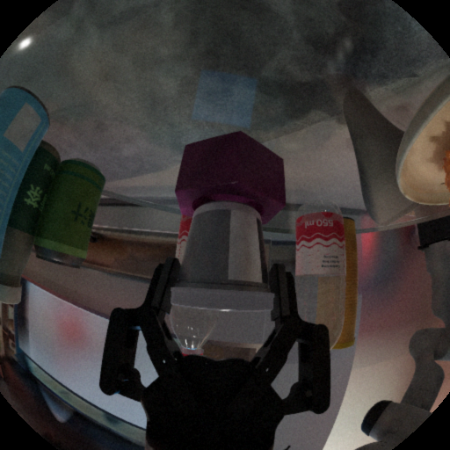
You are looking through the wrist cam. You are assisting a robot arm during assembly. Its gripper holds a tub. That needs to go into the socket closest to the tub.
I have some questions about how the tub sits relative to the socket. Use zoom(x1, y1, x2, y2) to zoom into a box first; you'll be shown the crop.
zoom(110, 130, 310, 330)
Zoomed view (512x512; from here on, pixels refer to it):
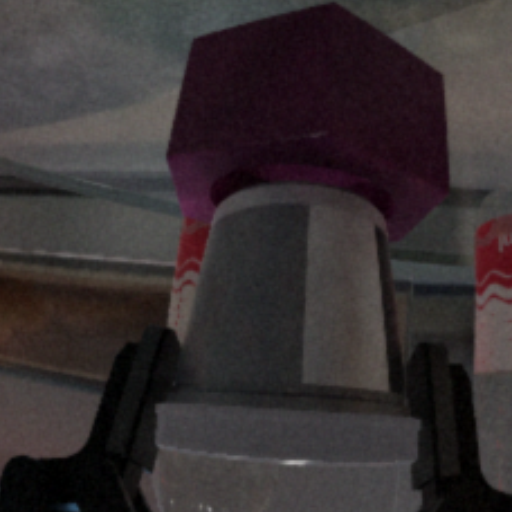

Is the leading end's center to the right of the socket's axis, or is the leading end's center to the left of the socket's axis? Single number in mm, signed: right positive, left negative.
0.0

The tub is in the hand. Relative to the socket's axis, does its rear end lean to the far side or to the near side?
Near side

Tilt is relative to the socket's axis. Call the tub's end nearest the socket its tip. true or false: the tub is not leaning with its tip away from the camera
false

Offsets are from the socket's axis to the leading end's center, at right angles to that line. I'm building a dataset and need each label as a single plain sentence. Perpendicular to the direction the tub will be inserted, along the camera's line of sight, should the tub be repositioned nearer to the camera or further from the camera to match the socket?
It should be repositioned further from the camera.

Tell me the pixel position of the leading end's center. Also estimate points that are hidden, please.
(300, 221)

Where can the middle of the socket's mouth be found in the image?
(301, 206)

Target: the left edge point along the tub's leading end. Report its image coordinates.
(217, 216)

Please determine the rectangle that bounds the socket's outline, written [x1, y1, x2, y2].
[209, 164, 394, 235]

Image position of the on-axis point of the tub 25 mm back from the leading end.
(295, 301)

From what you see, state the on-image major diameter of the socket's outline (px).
186

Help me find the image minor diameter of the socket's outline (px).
70

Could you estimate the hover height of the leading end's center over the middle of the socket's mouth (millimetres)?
9.7

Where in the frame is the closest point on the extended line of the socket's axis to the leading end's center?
(299, 233)

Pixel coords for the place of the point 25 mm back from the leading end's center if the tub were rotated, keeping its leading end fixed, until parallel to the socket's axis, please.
(293, 303)
